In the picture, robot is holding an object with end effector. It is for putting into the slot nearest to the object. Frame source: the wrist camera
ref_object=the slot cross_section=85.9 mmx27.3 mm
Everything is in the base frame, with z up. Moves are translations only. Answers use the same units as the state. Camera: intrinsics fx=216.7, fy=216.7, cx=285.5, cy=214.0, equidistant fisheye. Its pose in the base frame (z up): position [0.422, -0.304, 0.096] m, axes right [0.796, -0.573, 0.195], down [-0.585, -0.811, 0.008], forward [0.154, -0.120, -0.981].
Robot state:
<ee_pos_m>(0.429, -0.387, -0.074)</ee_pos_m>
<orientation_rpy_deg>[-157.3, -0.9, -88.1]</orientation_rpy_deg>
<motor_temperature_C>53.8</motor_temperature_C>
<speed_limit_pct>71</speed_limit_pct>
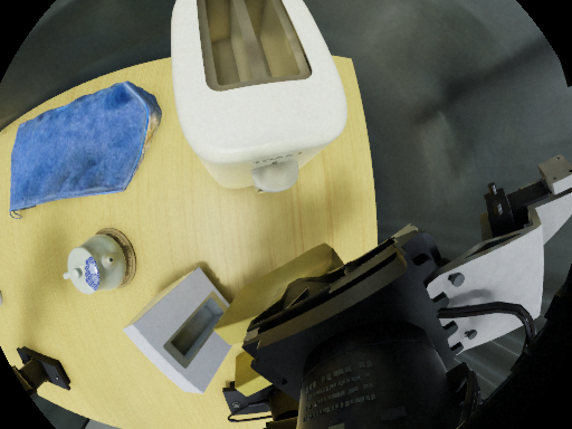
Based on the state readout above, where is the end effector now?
(0.429, -0.387, -0.074)

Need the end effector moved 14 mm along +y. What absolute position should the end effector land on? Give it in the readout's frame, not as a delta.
(0.429, -0.373, -0.074)

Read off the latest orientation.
[-157.3, -0.9, -88.1]
